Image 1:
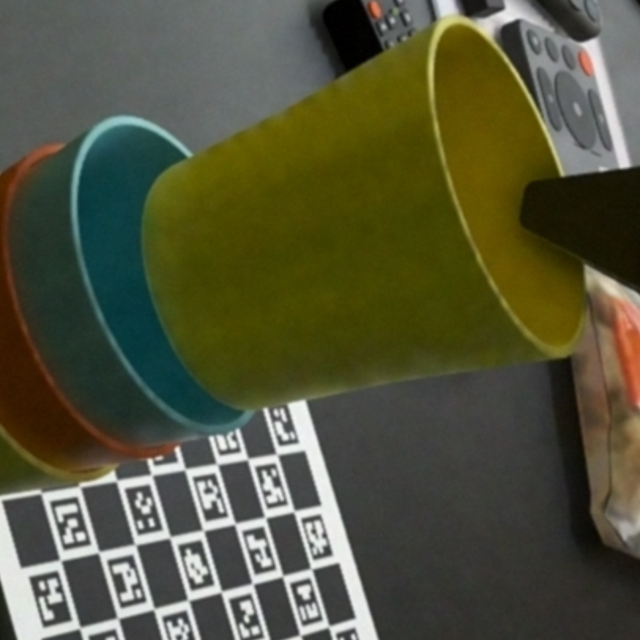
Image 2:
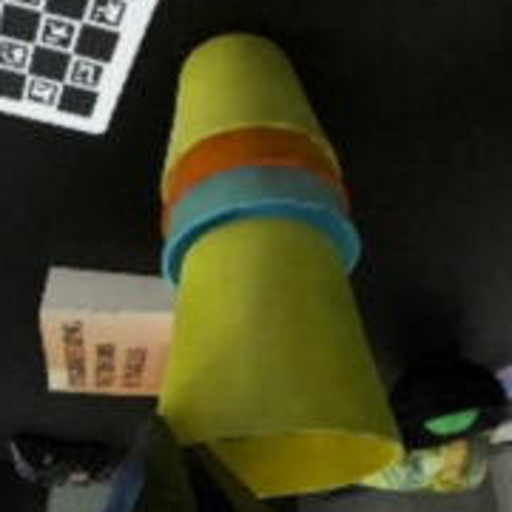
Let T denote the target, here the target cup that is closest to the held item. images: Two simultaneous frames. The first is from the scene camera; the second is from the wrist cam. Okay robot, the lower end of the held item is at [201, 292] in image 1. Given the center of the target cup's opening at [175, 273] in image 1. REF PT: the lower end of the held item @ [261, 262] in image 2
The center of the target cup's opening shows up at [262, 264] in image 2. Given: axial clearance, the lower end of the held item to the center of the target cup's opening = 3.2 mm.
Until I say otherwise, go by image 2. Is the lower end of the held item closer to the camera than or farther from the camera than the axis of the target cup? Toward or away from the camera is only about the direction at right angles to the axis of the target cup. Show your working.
Image 2: leading end at [261, 262], target cup at [262, 264]
Image 1: leading end at [201, 292], target cup at [175, 273]
Let g be the gap along the axis, d the offset away from image 2's camera, and s the offset to the right in image 2
s ≈ -0.2 mm
In image 2 it looks -1.1 mm out along the axis: 0.85 g + 0.53 d = -1.1
In image 1 it looks 6.5 mm across the axis (down is positive): -0.93 d + 0.36 s = 6.5
Solving: g = 3.1 mm, d = -7.1 mm
=> closer
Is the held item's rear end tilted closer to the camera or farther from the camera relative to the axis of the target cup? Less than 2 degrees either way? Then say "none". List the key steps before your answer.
If it were straight, the held item would be seen about 58° from end-on
It's seen about 54° from end-on
Its rear end leans 58 - 54 = 4° closer to the camera, so its leading end points farther from the camera
=> closer
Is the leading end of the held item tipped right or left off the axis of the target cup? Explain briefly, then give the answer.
Leading end at [261, 262]
50 mm back along its center line: [269, 384]
If it were straight, that would be at [276, 386]
The difference has a component of 6.4 px left
At about 3.03 px/mm, that's 6.4 / 3.03 = 2.1 mm
Its rear end leans asin(2.1 / 50) = 2° that way, so its leading end points right
=> right
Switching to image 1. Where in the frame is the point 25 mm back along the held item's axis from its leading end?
[294, 260]
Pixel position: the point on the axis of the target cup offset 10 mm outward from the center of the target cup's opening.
[210, 259]
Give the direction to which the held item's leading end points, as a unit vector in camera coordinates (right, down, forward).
[-0.85, 0.29, 0.44]
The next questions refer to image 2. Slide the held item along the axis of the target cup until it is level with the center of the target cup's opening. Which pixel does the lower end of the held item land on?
[260, 255]
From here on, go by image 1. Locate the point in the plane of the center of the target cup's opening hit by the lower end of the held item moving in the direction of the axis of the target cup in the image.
[191, 297]
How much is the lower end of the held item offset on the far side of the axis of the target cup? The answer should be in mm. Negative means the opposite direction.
2.8
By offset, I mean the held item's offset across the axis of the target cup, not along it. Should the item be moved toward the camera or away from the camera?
toward the camera
